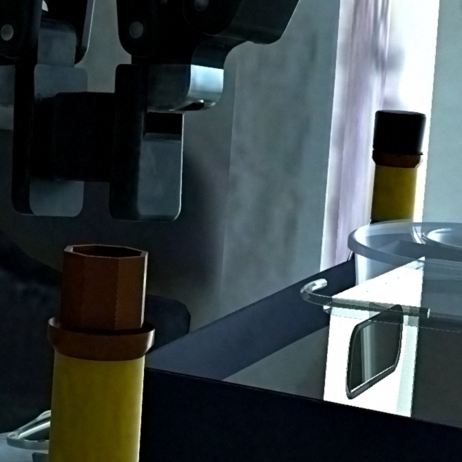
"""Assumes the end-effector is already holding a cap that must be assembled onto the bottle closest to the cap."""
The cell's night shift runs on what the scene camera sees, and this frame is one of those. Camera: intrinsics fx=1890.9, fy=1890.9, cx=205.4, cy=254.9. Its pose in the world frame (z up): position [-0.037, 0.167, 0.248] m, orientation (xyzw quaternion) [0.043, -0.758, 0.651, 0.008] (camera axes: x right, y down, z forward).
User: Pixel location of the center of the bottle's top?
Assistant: x=106, y=251

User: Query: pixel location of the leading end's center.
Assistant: x=102, y=181

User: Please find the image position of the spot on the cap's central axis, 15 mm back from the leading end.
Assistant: x=104, y=121

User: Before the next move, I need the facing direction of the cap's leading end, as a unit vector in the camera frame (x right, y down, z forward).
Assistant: [-0.04, 1.00, 0.02]

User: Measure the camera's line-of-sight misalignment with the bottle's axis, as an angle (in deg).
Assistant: 81

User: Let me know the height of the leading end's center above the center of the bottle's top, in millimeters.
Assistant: 17.8

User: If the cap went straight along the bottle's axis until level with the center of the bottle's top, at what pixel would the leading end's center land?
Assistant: x=98, y=252

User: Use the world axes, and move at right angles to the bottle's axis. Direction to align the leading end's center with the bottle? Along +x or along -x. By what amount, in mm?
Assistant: 1.6 mm -x

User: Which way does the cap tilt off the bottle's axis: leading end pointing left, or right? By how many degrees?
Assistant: 1° right

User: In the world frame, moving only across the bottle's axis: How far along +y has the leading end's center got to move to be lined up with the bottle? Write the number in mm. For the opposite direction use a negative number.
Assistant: -2.8

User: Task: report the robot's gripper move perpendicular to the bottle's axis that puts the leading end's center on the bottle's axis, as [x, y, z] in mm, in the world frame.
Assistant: [-1.6, -2.8, 0.0]

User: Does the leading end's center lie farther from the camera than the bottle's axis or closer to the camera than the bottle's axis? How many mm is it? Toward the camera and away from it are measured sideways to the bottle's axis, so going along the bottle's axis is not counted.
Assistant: 2.6 mm closer

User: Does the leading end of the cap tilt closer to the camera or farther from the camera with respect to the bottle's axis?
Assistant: Closer

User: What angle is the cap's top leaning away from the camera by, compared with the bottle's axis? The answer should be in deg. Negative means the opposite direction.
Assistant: 7

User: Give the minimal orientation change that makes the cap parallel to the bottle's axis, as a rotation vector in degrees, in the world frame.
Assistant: [-7, -2, 0]

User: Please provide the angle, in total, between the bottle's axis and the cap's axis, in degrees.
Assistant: 8
